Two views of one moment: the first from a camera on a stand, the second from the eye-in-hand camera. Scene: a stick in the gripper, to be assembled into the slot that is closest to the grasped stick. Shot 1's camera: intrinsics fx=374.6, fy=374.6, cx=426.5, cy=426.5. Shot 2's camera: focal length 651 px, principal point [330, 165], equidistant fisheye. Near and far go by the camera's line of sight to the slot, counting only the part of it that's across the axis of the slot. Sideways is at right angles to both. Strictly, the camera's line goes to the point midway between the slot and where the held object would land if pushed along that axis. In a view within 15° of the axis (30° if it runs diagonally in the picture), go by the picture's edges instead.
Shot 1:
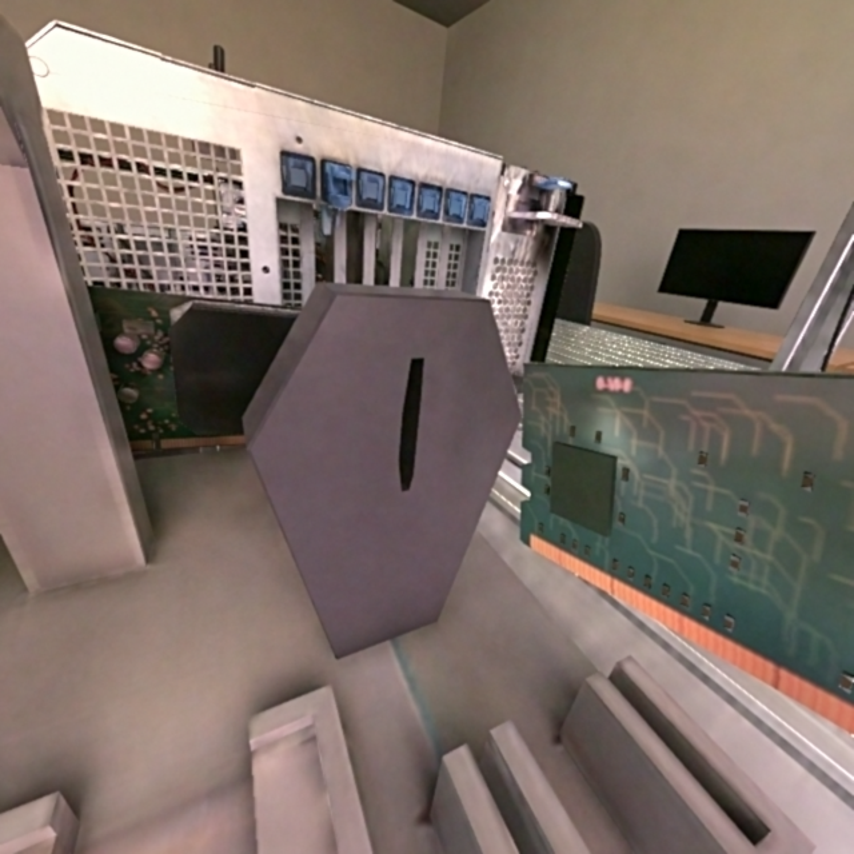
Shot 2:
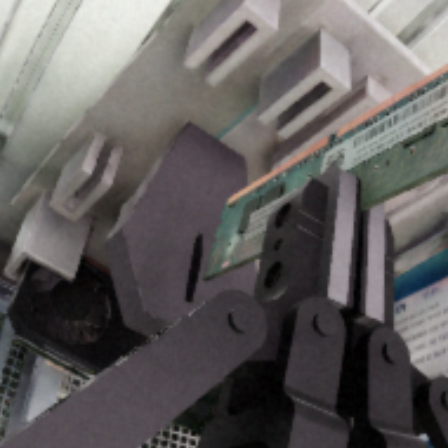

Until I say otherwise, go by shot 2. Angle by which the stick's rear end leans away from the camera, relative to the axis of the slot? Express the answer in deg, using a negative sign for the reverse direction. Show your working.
If it were straight, the stick would be seen about 47° from end-on
It's seen about 32° from end-on
Its rear end leans 47 - 32 = 15° toward the camera, so its leading end points away from the camera
Answer: -15
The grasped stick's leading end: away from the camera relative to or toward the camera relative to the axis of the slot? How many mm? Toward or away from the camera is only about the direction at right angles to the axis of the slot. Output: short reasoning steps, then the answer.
Shot 2: leading end at [215, 240], slot at [195, 266]
Shot 1: leading end at [523, 456], slot at [409, 430]
Let g be the gap along the axis, d the offset away from shot 2's camera, and s the offset downward in shot 2
s ≈ -3.4 mm
In shot 2 it looks 10.8 mm out along the axis: 0.7 g + 0.71 d + 0.01 s = 10.8
In shot 1 it looks 10.8 mm across the axis (right is positive): -0.97 d - 0.23 s = 10.8
Solving: g = 26.0 mm, d = -10.3 mm
Answer: 10.3 mm toward
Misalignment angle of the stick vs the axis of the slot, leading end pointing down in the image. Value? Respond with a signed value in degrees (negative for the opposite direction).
-4
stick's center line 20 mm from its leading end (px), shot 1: [646, 494]
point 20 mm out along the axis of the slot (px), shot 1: [455, 479]
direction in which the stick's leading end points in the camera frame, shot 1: [-0.53, -0.17, 0.83]
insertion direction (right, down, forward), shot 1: [-0.44, -0.42, 0.79]
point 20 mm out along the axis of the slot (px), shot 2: [227, 243]
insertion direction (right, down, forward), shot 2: [-0.70, 0.50, 0.51]
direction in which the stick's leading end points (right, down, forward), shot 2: [-0.61, 0.34, 0.71]
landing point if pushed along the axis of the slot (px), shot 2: [173, 270]
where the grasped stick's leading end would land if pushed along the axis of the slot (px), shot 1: [447, 399]
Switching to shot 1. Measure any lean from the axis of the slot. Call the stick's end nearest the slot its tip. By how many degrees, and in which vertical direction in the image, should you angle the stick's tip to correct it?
14° up
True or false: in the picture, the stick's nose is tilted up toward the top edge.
False
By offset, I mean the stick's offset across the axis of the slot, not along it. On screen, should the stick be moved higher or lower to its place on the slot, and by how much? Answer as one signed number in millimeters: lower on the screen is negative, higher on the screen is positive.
-10.6 mm
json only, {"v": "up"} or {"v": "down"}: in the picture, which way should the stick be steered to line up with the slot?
{"v": "down"}
